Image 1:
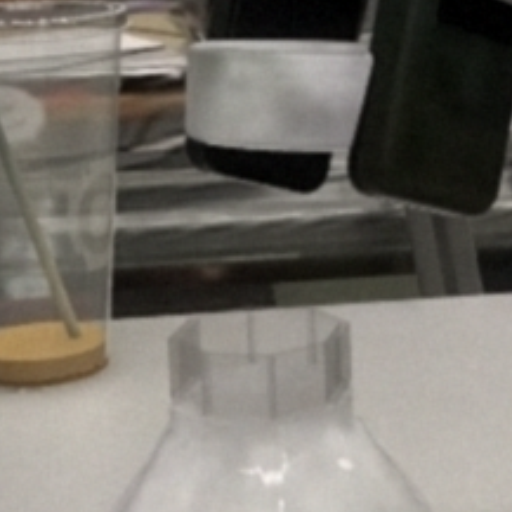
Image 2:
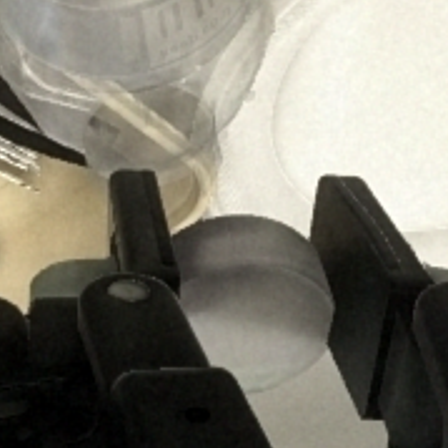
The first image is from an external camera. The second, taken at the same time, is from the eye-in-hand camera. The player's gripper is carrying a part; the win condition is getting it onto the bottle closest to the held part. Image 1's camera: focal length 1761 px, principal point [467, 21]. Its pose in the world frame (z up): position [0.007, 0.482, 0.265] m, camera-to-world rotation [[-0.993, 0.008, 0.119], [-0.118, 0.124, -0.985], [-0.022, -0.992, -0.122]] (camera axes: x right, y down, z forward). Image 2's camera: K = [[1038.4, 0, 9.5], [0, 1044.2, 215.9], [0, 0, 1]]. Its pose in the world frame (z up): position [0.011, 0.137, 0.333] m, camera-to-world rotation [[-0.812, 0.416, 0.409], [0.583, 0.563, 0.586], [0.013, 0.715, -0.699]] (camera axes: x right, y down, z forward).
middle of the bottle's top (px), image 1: [259, 329]
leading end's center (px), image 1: [300, 139]
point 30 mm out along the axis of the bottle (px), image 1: [250, 107]
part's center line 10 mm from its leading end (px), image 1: [302, 61]
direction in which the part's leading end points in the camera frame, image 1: [-0.03, 1.00, 0.03]
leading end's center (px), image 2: [228, 281]
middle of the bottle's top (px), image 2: [153, 171]
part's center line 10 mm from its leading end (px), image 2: [238, 326]
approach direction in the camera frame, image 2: [-0.01, -0.71, 0.70]
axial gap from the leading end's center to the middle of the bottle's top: 26.8 mm
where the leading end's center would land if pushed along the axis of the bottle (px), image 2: [204, 168]
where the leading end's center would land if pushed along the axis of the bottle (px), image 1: [307, 341]
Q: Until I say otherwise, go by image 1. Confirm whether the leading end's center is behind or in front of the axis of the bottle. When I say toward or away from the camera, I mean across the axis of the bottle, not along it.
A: in front
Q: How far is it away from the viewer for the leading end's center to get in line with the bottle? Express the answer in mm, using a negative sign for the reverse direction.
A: 6.5
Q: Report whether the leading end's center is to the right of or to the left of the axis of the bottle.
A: right
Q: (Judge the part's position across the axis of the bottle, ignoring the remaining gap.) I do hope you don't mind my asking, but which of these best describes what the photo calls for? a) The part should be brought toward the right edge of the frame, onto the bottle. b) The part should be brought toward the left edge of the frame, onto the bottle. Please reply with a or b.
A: b
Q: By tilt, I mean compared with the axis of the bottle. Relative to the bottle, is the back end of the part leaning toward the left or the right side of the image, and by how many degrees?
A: Toward the right side, 4 degrees
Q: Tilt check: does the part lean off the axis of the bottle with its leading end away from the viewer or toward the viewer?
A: toward
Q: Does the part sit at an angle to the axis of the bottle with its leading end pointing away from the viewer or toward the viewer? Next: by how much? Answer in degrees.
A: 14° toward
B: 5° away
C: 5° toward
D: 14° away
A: C
